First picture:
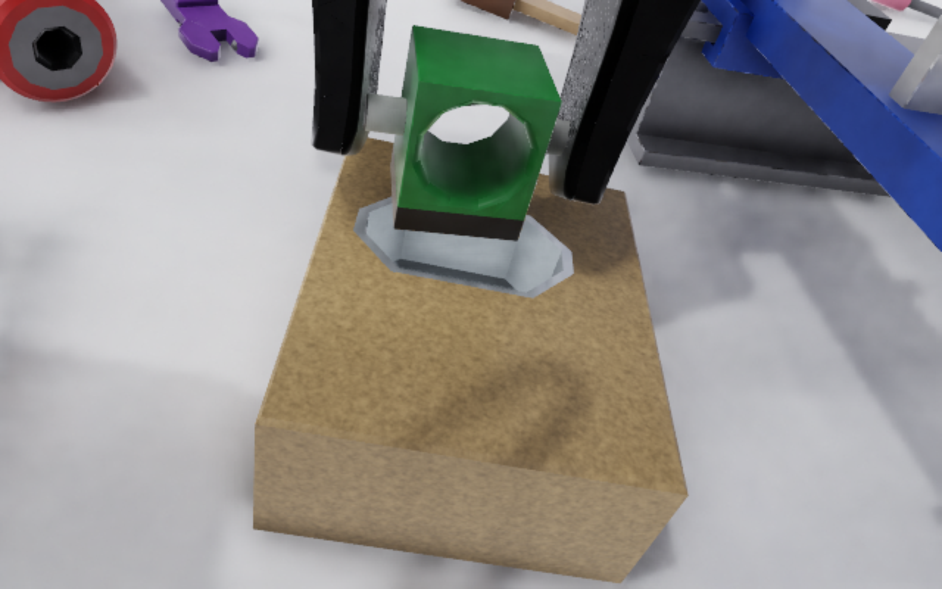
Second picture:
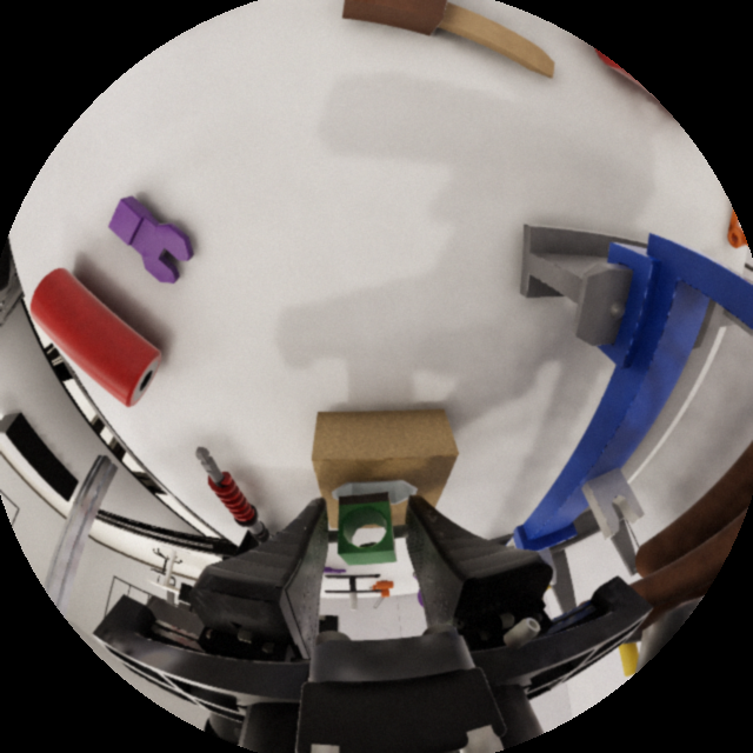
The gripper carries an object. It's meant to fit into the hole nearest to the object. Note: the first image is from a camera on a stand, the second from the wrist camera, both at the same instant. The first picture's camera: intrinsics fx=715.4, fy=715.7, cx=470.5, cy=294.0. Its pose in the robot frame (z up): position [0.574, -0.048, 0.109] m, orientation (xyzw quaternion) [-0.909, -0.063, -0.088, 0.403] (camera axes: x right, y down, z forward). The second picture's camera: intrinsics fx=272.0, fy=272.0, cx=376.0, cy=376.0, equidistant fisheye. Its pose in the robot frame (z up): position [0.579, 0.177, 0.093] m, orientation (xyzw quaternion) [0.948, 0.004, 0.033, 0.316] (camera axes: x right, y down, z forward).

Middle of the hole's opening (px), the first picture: [466, 241]
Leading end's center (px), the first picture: [451, 202]
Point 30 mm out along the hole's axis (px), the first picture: [505, 95]
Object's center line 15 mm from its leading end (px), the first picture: [468, 130]
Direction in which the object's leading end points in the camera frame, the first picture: [-0.21, 0.73, 0.65]
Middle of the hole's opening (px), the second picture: [374, 494]
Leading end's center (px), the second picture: [366, 503]
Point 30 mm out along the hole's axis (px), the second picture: [378, 552]
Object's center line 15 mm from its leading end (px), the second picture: [367, 532]
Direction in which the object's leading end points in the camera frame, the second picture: [-0.06, -0.59, 0.80]
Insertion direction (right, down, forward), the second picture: [-0.06, -0.60, 0.80]
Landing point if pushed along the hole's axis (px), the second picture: [366, 492]
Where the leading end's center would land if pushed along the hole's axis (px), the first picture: [445, 229]

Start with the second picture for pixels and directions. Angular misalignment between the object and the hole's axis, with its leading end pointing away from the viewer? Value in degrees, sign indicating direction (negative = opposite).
1

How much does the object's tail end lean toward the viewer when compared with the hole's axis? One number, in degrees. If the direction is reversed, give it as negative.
1

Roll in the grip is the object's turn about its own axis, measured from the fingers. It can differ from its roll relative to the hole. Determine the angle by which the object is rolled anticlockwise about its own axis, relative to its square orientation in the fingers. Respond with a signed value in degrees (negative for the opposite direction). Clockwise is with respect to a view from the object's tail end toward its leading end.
9

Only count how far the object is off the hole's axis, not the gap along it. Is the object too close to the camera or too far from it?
Too close

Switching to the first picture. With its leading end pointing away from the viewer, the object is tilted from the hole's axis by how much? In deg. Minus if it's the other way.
-1
